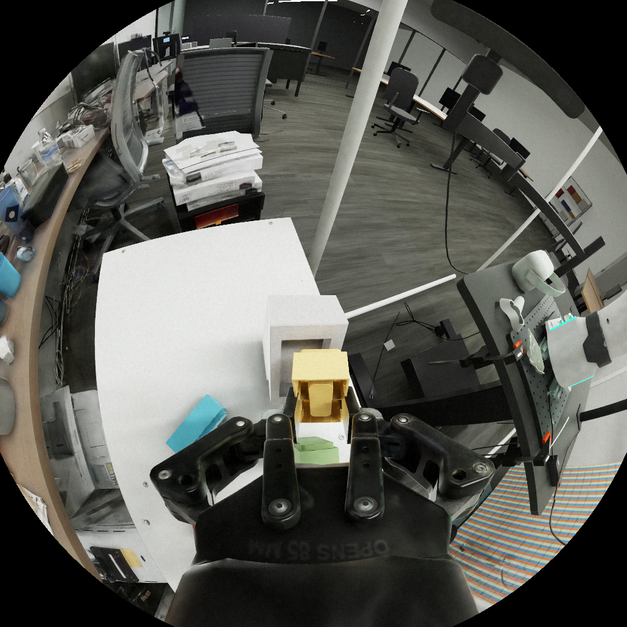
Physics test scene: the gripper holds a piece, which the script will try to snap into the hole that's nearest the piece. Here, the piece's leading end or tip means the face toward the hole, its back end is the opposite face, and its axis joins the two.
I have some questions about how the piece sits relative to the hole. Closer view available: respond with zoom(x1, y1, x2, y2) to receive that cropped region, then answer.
zoom(280, 260, 430, 410)
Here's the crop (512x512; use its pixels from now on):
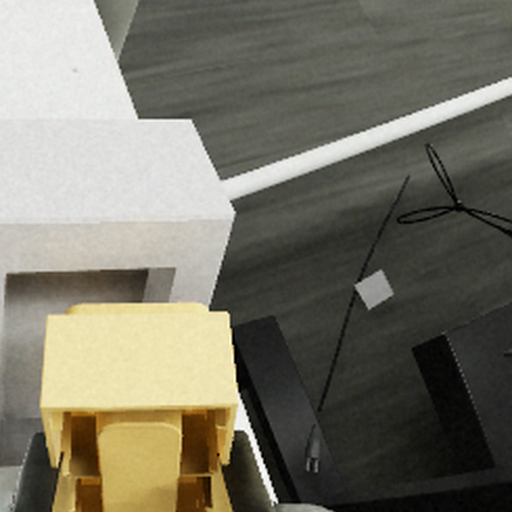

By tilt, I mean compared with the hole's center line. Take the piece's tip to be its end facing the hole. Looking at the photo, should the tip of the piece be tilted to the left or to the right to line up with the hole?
To the left.

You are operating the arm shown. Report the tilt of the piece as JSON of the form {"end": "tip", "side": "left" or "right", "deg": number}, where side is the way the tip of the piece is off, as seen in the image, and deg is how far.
{"end": "tip", "side": "right", "deg": 11}

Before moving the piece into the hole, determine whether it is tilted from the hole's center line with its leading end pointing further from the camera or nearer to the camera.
Nearer

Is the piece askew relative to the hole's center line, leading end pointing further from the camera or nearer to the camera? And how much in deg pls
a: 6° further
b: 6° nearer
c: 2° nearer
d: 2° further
c

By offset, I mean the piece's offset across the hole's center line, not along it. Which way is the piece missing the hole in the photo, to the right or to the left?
It's missing it to the right.

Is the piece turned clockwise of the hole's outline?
No.

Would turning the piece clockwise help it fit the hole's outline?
Yes.

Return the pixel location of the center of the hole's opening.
[76, 380]

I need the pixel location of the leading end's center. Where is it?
[137, 391]

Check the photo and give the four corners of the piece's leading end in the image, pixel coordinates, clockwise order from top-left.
[63, 303], [210, 300], [194, 457], [82, 459]

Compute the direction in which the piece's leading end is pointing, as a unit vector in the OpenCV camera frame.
[0.00, -0.66, 0.75]

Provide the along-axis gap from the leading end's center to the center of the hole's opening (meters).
0.0062 m

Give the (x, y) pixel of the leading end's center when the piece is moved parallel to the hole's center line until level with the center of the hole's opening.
[131, 369]
